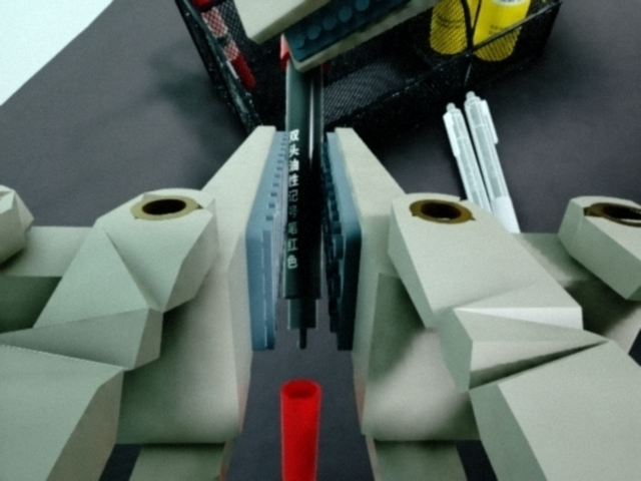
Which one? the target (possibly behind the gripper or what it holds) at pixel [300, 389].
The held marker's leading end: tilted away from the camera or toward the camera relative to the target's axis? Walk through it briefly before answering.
If it were straight, the held marker would be seen about 66° from end-on
It's seen about 91° from end-on
Its back end leans 91 - 66 = 25° away from the camera, so its leading end points toward the camera
Answer: Toward

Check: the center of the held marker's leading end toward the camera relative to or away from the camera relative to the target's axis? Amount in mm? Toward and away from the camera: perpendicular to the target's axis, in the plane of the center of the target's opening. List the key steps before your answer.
Leading end at (302, 349), target at (300, 389)
Gap along the axis ≈ 12.9 mm
Pushed straight in, it lands at (301, 403)
Its miss has a component of 13.4 px toward the camera
Scale that way ≈ 2.24 px/mm
Offset = 13.4 / 2.24 = 6.0 mm
Answer: Toward, 6.0 mm

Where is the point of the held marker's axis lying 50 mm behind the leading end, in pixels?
(304, 148)

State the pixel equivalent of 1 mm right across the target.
4.1

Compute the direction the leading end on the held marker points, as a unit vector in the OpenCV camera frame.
[0.00, 0.96, -0.27]
